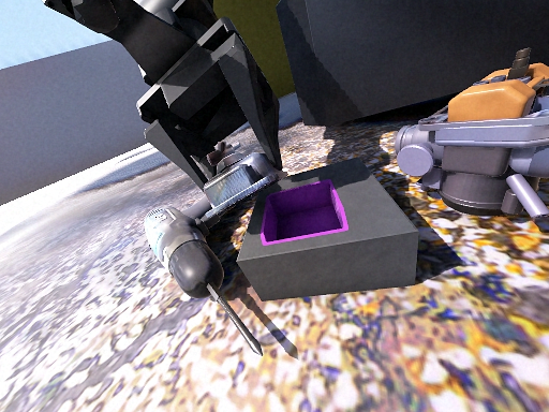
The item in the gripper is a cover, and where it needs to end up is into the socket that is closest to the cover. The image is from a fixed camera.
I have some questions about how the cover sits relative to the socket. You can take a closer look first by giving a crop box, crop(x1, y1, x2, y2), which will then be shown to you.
crop(130, 80, 370, 320)
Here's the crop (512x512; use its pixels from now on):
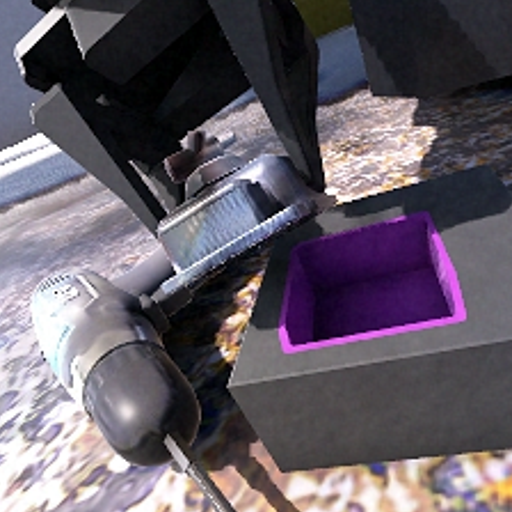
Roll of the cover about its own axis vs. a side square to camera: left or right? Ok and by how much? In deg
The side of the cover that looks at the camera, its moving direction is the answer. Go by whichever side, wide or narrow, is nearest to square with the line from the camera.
Left, 23°
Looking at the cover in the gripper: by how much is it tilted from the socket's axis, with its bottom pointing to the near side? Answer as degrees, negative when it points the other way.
25
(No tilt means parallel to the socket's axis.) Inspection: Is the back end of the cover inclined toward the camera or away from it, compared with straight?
The back end is inclined 25° away from the camera.
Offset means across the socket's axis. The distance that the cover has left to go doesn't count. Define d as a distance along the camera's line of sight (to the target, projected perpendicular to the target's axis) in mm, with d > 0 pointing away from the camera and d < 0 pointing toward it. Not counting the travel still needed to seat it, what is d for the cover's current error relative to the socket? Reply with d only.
10
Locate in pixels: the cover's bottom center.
(262, 247)
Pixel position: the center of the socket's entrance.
(360, 272)
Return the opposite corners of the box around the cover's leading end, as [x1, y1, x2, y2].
[155, 202, 343, 306]
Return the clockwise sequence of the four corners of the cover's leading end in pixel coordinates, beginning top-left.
(155, 306), (303, 219), (343, 202), (238, 263)
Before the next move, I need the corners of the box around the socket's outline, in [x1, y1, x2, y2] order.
[273, 213, 461, 349]
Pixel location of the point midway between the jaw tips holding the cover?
(251, 228)
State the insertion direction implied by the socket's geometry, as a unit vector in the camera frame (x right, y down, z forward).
[0.32, 0.81, 0.50]
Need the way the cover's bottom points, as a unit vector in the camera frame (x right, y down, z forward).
[0.49, 0.87, 0.08]
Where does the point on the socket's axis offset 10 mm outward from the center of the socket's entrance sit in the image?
(353, 251)
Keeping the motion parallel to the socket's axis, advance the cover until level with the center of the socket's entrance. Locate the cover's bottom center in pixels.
(281, 288)
